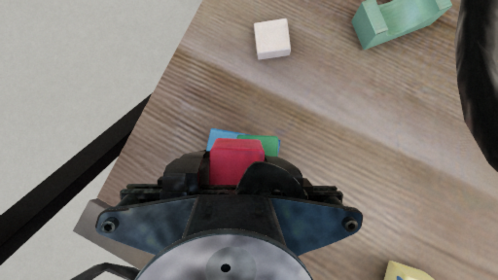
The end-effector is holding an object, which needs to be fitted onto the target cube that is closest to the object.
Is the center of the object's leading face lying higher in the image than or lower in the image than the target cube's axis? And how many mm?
Lower, 3.1 mm

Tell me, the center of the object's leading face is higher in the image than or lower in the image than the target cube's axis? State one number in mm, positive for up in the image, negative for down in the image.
-3.1

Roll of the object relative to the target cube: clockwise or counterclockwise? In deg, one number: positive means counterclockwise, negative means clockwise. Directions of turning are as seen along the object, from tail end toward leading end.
-2

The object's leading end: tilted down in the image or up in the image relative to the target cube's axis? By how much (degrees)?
Up, 15°

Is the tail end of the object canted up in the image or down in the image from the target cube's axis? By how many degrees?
Down, 15°

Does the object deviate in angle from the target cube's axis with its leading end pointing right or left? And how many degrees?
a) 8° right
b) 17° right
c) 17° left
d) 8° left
d

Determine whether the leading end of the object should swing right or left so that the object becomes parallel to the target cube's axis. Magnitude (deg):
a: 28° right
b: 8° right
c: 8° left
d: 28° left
b

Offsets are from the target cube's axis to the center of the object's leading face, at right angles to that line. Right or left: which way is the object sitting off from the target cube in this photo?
left

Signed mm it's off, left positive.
12.4 mm
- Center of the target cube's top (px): (256, 156)
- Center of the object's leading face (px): (236, 160)
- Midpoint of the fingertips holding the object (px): (236, 168)
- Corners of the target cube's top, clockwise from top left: (236, 134), (278, 135), (277, 178), (234, 176)
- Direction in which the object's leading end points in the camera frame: [-0.05, -0.19, 0.98]

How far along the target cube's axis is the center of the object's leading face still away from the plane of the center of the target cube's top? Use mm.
Can't tell exactly when looking along the axis: roughly 5 to 23 mm. A look from the side would settle it.
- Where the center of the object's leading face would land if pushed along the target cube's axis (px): (238, 160)
